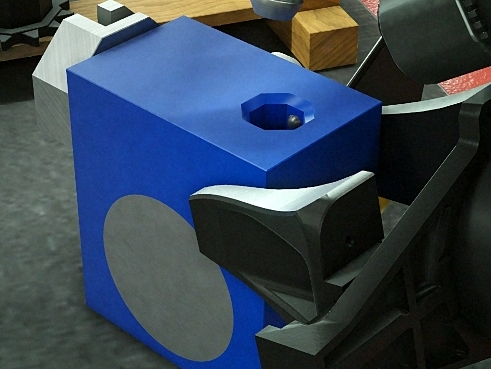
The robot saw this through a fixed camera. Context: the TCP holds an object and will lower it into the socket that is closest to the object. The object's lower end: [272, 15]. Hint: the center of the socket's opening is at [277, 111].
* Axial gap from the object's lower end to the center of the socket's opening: 33 mm
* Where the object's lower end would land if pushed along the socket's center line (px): [271, 114]
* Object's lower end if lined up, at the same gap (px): [279, 13]

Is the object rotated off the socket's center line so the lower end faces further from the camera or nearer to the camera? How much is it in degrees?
Nearer, 14 deg

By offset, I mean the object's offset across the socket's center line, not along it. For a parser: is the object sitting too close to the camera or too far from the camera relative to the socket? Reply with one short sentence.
It is too close to the camera.

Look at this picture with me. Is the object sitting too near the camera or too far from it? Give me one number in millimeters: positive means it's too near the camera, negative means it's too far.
+2 mm
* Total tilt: 17 deg
